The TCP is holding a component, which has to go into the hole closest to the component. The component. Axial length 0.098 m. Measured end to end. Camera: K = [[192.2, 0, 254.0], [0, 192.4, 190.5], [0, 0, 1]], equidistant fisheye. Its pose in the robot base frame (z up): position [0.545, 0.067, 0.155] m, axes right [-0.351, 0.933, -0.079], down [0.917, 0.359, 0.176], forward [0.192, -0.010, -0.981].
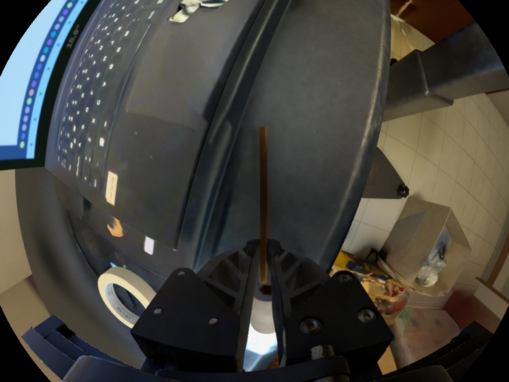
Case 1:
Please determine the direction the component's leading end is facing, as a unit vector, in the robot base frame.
[0.92, 0.36, 0.13]
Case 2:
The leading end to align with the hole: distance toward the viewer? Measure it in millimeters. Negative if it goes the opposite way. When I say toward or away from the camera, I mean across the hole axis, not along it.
-1.7
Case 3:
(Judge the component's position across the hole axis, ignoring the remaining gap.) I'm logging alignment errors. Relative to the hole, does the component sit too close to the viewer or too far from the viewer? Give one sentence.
It sits too close to the viewer.
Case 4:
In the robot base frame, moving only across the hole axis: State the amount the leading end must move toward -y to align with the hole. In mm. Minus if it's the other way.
-3.2
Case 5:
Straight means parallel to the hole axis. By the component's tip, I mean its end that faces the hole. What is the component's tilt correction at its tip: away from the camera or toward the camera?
The tip needs 7° away from the camera.
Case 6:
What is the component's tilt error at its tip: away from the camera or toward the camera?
The tip is off by 7° toward the camera.
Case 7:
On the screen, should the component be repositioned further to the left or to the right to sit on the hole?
It should be repositioned further to the right.
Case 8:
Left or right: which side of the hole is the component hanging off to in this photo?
left
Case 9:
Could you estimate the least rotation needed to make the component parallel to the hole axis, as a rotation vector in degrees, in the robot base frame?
[-3, 7, 0]
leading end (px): (263, 282)
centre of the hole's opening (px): (268, 289)
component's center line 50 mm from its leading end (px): (263, 207)
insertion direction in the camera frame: [0.01, 0.98, 0.18]
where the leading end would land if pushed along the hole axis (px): (263, 291)
